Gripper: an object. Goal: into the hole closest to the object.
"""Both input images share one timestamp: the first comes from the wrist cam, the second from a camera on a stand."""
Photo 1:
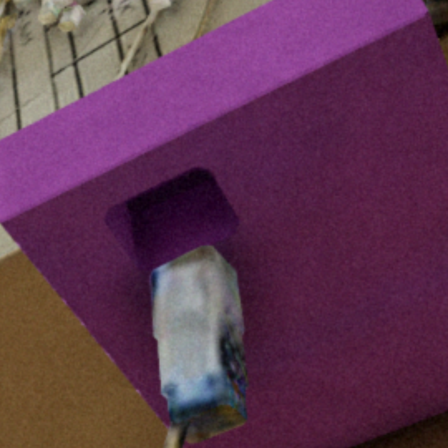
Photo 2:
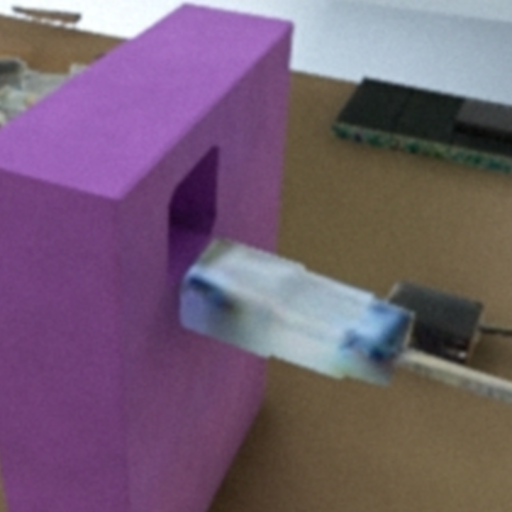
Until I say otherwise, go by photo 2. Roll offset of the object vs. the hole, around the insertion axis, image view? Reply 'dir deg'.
ccw 7.9
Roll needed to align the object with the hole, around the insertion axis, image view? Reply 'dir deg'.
cw 7.9
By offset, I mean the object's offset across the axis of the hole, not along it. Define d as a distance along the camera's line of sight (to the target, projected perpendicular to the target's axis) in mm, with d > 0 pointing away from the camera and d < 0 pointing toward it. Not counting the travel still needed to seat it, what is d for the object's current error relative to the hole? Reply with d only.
4
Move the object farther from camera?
No
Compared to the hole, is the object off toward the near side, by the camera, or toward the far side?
Toward the far side, 4 mm.
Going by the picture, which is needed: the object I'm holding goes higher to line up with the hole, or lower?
higher
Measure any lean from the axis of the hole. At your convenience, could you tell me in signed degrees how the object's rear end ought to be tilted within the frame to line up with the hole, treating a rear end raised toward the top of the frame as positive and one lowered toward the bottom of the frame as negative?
+3.8°
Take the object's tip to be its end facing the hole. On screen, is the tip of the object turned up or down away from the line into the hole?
up
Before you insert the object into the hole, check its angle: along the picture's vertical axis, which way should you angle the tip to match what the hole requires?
Down
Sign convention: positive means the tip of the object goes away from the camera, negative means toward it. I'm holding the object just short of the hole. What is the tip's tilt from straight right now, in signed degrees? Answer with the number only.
1.9
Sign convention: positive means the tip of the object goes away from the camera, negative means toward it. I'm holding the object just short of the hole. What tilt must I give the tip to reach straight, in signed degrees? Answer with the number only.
-1.9
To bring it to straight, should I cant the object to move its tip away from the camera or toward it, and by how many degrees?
Tip toward the camera, 1.9°
